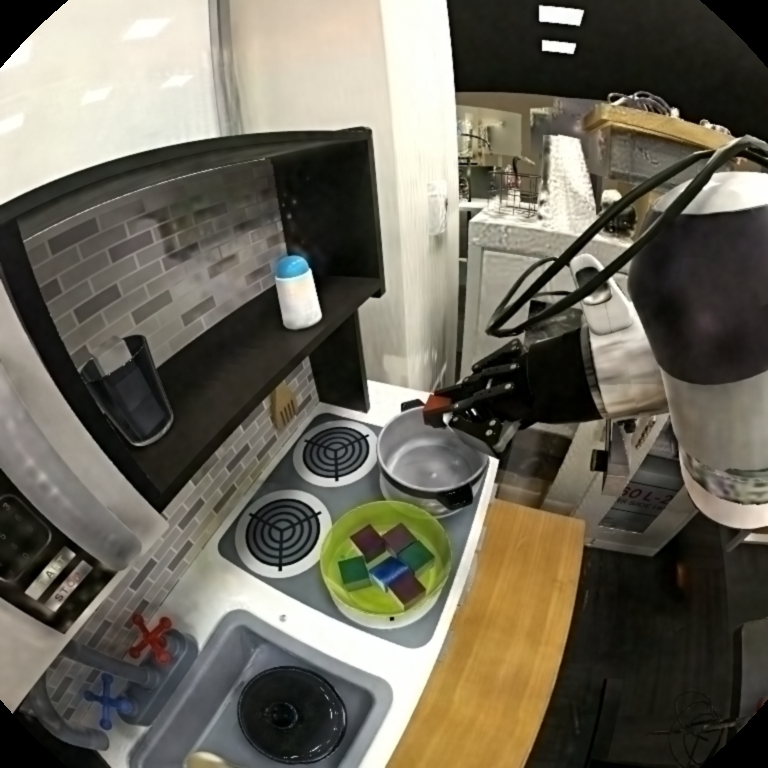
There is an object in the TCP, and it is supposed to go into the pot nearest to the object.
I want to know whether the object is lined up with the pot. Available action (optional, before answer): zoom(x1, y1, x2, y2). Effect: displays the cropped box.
zoom(330, 290, 550, 510)
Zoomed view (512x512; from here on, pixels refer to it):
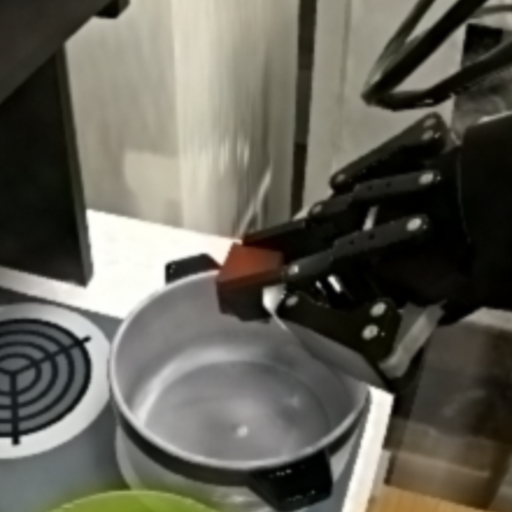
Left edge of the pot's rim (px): [114, 351]
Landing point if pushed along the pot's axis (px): [251, 322]
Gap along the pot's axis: 15.6 mm
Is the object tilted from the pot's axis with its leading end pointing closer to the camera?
No
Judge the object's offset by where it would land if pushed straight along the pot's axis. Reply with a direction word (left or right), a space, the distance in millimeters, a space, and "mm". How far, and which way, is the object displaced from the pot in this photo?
right 4.8 mm
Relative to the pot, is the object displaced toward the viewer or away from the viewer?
Away from the viewer
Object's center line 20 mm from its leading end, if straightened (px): [254, 267]
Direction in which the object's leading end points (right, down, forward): [0.19, 0.69, 0.70]
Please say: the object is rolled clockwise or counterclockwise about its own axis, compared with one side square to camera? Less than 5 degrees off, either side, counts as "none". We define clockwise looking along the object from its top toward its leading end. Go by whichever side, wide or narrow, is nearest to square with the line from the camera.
Clockwise
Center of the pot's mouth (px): [240, 356]
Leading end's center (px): [252, 299]
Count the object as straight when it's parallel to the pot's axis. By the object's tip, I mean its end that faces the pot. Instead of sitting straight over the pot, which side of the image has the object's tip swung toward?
Right
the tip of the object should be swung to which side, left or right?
left
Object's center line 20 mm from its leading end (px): [249, 272]
